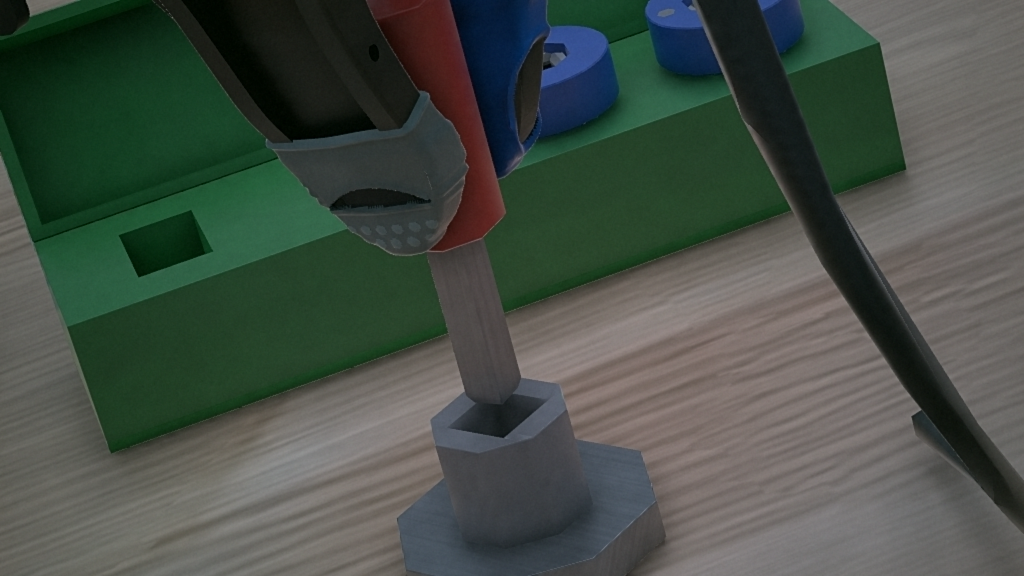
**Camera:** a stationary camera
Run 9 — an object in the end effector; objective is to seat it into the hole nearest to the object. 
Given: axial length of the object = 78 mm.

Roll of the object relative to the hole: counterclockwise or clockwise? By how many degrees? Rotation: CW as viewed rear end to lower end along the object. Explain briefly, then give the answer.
Across its lower end, its midline runs from x=479, y=394 to x=513, y=397
Matched to the hole, that would run from x=481, y=393 to x=511, y=398
So it's rolled about 9° counterclockwise
So: Counterclockwise, 9 deg

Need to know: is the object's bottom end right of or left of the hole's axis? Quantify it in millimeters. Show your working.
Lower end at x=496, y=395, hole at x=497, y=413
Gap along the axis ≈ 2.0 mm
Pushed straight in, it lands at x=499, y=405
Its miss has a component of 3.6 px right
Scale that way ≈ 5.66 px/mm
Offset = 3.6 / 5.66 = 0.6 mm
So: Right, 0.6 mm

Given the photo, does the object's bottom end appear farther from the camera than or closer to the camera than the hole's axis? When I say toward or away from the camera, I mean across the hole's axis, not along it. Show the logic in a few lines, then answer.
Lower end at x=496, y=395, hole at x=497, y=413
Gap along the axis ≈ 2.0 mm
Pushed straight in, it lands at x=499, y=405
Its miss has a component of 7.6 px farther from the camera
Scale that way ≈ 2.65 px/mm
Offset = 7.6 / 2.65 = 2.9 mm
So: Farther

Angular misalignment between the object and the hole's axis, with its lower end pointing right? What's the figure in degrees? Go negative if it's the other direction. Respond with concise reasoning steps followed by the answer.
Lower end at x=496, y=395
50 mm back along its center line: x=427, y=145
If it were straight, that would be at x=425, y=145
The difference has a component of 1.6 px right
At about 5.87 px/mm, that's 1.6 / 5.87 = 0.3 mm
Its rear end leans asin(0.3 / 50) = 0° that way
So: 0
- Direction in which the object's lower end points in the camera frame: [0.23, 0.87, 0.44]
